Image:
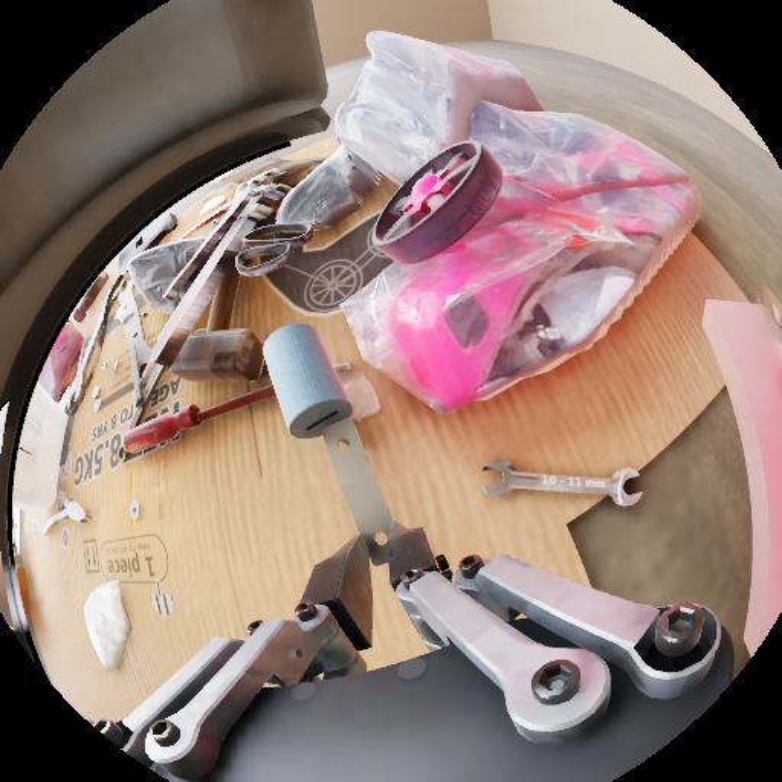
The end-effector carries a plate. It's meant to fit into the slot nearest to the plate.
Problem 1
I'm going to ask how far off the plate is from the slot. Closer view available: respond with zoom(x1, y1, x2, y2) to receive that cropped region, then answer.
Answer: zoom(260, 390, 450, 580)
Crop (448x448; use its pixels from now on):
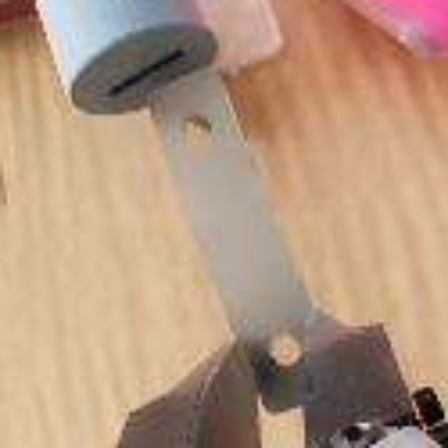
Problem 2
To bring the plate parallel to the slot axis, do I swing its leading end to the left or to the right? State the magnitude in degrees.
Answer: Left, 4°
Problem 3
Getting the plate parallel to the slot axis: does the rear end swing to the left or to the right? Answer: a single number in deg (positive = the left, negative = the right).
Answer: -4
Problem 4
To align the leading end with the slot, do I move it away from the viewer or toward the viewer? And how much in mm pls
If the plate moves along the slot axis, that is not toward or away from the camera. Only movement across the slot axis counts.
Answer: Toward, 1.9 mm
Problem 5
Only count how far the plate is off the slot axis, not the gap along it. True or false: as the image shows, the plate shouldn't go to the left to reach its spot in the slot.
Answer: False
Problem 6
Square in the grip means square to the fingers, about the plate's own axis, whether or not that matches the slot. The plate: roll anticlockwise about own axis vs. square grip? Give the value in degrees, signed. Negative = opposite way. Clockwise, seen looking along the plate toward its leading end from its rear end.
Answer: 3
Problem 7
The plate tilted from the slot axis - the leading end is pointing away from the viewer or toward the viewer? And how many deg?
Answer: Toward, 6°
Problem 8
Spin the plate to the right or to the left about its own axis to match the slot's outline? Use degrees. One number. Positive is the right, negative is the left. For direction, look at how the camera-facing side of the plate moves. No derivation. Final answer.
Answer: -3
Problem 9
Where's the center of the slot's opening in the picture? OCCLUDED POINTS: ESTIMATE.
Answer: [145, 73]
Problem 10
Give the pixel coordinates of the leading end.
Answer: [179, 80]
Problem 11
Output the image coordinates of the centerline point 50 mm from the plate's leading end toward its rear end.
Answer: [271, 316]
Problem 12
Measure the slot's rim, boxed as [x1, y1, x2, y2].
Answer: [104, 48, 186, 97]
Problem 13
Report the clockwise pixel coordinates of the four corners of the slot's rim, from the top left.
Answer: [104, 92], [179, 48], [186, 54], [112, 97]
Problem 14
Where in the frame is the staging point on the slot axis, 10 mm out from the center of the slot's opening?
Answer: [163, 115]
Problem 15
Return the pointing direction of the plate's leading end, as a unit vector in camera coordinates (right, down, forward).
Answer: [-0.38, -0.85, 0.36]
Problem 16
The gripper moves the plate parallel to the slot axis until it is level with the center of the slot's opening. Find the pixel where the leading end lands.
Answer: [172, 65]
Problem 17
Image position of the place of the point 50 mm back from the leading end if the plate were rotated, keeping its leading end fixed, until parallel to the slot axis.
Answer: [288, 307]
